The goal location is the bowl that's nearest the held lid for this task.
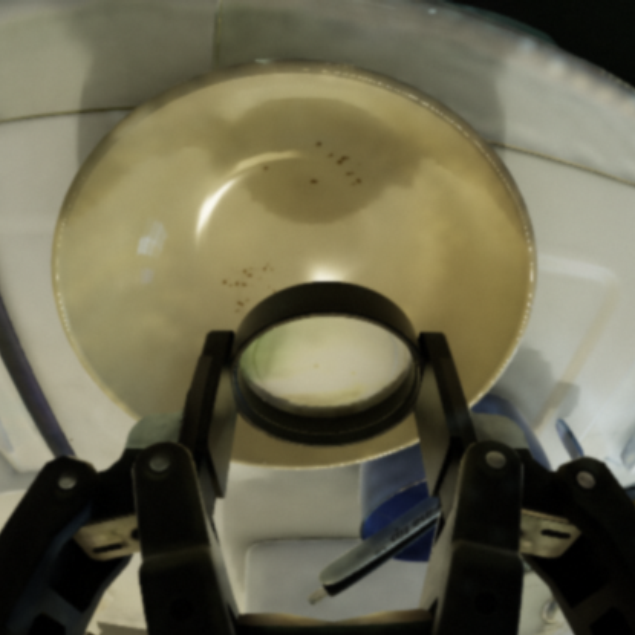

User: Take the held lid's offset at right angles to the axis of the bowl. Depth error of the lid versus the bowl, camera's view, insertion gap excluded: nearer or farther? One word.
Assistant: farther

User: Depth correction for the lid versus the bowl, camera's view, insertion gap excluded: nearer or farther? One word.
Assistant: nearer

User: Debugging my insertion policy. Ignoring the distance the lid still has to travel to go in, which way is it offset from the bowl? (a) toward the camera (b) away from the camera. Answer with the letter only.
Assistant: b

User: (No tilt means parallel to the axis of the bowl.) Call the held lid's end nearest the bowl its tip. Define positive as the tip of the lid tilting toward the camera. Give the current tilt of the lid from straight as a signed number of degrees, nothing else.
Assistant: 1.5

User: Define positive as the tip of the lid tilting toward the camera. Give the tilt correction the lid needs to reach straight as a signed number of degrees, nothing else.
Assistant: -1.5

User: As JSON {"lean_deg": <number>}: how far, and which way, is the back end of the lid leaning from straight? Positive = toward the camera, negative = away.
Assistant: {"lean_deg": -1.5}

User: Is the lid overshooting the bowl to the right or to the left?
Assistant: right

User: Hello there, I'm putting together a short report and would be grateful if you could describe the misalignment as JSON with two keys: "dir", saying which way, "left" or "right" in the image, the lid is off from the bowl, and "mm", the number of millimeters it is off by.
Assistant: {"dir": "right", "mm": 9}

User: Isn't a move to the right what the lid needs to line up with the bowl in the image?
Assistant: No
